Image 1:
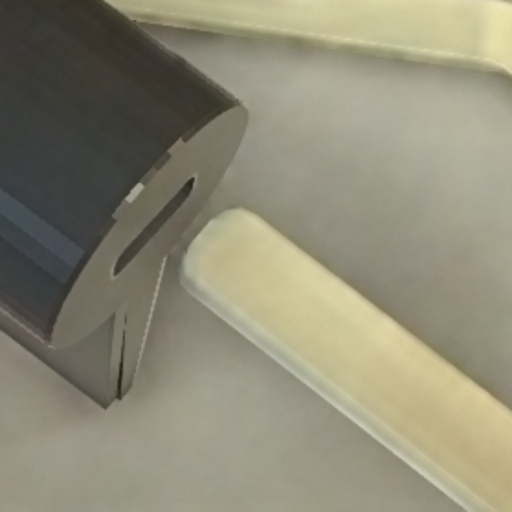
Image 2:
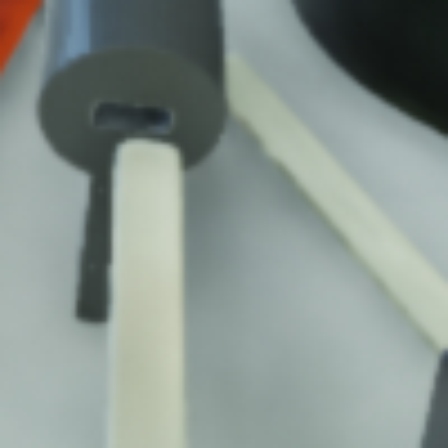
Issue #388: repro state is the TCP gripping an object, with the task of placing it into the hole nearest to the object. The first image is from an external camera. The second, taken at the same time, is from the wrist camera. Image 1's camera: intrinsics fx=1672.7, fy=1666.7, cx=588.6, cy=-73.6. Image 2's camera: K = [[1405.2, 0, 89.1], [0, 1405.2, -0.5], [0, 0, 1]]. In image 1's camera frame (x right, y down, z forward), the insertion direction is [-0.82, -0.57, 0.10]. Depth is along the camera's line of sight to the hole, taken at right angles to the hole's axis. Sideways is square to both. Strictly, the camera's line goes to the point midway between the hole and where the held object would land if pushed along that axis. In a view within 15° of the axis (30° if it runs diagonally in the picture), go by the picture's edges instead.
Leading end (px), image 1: (199, 234)
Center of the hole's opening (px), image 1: (154, 225)
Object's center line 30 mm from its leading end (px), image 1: (453, 431)
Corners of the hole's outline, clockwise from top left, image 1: (195, 172), (191, 194), (112, 280), (115, 259)
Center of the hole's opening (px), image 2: (132, 117)
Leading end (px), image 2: (147, 145)
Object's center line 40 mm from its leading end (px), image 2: (146, 402)
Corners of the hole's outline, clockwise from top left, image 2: (96, 101), (172, 109), (167, 134), (92, 126)
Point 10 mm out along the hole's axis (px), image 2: (131, 169)
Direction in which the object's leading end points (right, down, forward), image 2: [0.03, -0.72, 0.69]
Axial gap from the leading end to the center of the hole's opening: 3.3 mm
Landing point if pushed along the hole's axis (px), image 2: (148, 128)
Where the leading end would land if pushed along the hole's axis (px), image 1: (171, 213)
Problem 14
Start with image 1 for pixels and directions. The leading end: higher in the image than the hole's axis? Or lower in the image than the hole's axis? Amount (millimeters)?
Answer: Higher, 1.8 mm
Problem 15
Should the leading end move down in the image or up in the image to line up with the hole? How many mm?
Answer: Down, 1.8 mm
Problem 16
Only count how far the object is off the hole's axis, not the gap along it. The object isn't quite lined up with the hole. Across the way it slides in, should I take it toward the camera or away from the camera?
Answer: toward
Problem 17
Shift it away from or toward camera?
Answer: Toward
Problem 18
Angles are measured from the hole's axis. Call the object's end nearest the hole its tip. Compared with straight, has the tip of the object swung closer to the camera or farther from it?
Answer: closer
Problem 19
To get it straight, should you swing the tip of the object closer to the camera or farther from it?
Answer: farther
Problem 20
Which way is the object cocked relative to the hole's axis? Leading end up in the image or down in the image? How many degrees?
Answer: Up, 1°
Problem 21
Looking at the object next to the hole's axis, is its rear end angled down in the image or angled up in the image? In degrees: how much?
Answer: Down, 1°
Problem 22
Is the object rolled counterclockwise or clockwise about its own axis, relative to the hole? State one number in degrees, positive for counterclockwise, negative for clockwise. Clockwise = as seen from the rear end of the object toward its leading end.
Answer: 0
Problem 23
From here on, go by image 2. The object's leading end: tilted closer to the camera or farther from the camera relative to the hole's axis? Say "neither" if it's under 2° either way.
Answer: Closer
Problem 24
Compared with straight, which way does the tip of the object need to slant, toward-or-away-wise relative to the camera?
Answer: Away from the camera
